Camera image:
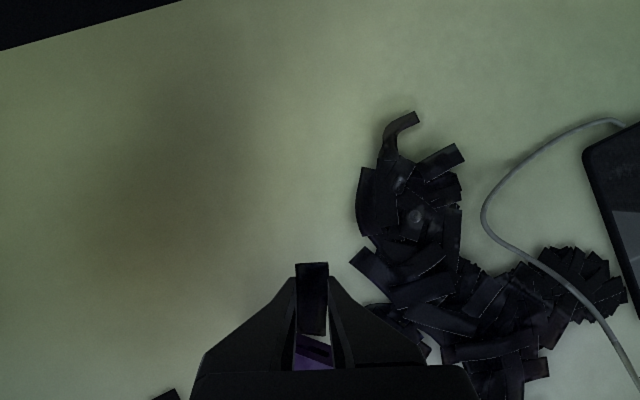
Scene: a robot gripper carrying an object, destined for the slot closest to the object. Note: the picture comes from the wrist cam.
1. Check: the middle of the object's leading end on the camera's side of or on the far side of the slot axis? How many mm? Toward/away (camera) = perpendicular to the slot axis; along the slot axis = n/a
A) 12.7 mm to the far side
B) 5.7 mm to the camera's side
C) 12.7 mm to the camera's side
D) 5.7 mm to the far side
D
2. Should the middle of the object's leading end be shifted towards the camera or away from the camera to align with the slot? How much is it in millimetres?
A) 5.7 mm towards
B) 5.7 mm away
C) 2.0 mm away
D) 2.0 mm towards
A
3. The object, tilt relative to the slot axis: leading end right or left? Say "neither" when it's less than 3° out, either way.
Right
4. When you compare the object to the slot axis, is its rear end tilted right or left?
Left
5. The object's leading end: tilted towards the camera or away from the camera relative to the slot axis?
Away
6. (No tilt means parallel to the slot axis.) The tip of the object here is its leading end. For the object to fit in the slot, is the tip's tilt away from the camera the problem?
Yes
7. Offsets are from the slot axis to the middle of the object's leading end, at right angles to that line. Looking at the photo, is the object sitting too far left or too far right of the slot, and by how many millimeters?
Too far left, 3.5 mm
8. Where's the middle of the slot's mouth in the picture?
x=312, y=349
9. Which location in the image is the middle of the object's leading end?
x=311, y=334
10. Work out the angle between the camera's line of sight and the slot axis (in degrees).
45.5°
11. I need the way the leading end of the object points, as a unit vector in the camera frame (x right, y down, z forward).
[-0.04, 0.88, 0.48]
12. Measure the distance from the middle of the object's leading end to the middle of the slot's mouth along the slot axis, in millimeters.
2.9 mm
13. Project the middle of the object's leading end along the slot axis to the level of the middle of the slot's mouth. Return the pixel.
x=309, y=338
